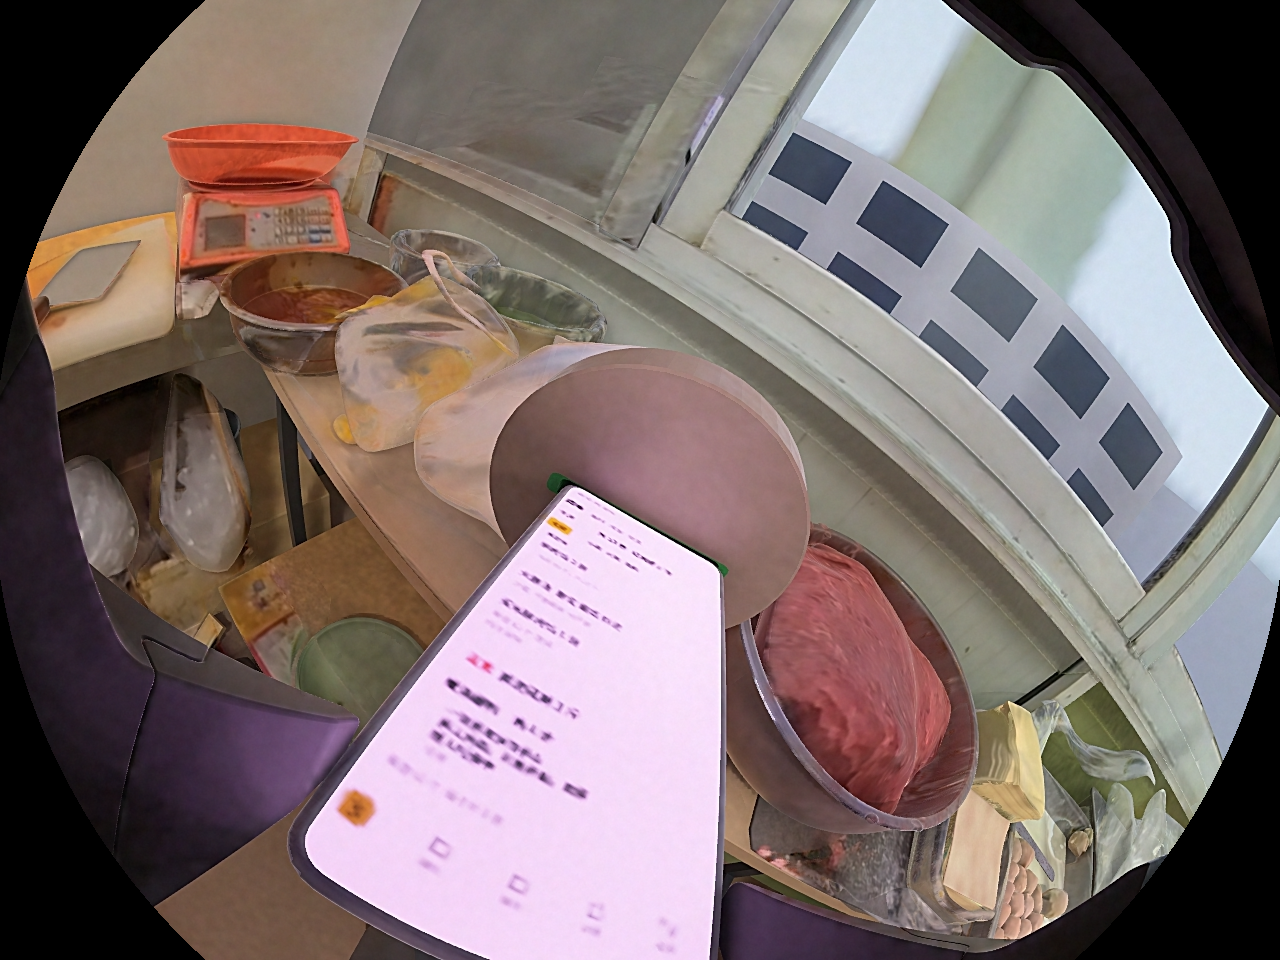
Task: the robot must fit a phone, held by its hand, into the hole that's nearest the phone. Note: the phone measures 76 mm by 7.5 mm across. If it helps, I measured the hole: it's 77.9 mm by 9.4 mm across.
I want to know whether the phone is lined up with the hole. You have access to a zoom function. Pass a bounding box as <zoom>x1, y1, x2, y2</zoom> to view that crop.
<zoom>270, 290, 940, 960</zoom>
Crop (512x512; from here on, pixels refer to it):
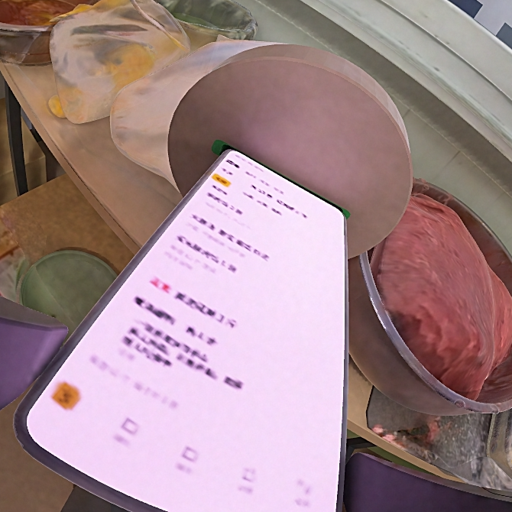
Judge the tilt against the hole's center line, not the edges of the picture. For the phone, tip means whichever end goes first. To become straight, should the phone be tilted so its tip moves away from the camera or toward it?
It should be tilted so its tip moves toward the camera.
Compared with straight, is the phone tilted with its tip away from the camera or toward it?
It's tilted with its tip away from the camera.
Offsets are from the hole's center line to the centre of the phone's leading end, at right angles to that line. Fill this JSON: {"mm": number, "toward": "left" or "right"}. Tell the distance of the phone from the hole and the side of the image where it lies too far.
{"mm": 2.6, "toward": "right"}
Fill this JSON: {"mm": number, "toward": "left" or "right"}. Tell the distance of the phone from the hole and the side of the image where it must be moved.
{"mm": 2.6, "toward": "left"}
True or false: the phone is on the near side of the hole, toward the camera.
True
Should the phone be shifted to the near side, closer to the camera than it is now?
No
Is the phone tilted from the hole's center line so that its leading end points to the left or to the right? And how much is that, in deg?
1° left
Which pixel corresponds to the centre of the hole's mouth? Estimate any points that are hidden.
(281, 182)
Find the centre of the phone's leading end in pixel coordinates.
(286, 184)
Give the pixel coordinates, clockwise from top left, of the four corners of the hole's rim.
(223, 142), (344, 210), (336, 219), (217, 154)
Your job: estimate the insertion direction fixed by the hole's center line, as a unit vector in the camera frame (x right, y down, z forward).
[0.23, -0.51, 0.83]
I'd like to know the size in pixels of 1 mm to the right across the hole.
1.8
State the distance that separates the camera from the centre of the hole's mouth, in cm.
19.1 cm
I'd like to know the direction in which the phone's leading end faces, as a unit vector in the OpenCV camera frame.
[0.14, -0.32, 0.94]
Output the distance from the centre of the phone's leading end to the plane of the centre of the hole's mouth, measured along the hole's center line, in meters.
0.0019
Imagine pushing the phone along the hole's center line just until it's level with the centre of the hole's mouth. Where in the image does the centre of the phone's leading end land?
(287, 182)
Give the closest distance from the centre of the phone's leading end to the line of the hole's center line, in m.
0.0032
